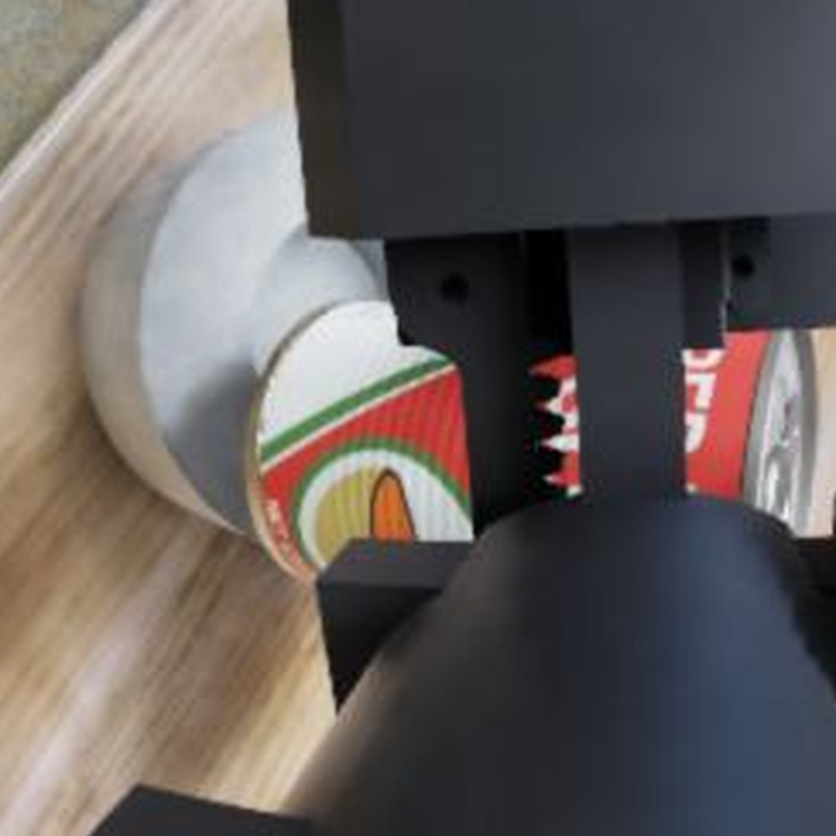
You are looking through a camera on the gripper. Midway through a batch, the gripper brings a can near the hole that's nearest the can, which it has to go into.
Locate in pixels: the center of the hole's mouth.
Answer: (361, 329)
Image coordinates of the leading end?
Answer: (344, 442)
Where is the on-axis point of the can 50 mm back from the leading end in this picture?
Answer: (539, 468)
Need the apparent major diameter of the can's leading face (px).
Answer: 285 px
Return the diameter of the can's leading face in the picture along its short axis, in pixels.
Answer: 177 px
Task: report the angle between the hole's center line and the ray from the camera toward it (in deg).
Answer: 34°
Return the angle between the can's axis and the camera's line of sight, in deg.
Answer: 52°
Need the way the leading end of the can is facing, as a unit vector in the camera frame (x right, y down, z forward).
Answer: [-0.83, -0.01, 0.56]
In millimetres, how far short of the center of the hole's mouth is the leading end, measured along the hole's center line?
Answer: 29.0 mm
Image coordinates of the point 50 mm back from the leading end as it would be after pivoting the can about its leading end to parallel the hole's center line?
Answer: (489, 469)
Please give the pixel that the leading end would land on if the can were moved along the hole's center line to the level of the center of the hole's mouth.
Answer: (284, 430)
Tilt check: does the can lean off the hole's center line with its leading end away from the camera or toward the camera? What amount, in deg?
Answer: toward, 19°
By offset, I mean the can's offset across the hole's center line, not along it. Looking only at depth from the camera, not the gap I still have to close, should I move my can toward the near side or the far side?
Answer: Toward the far side.
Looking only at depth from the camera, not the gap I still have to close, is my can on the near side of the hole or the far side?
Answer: It's on the near side.
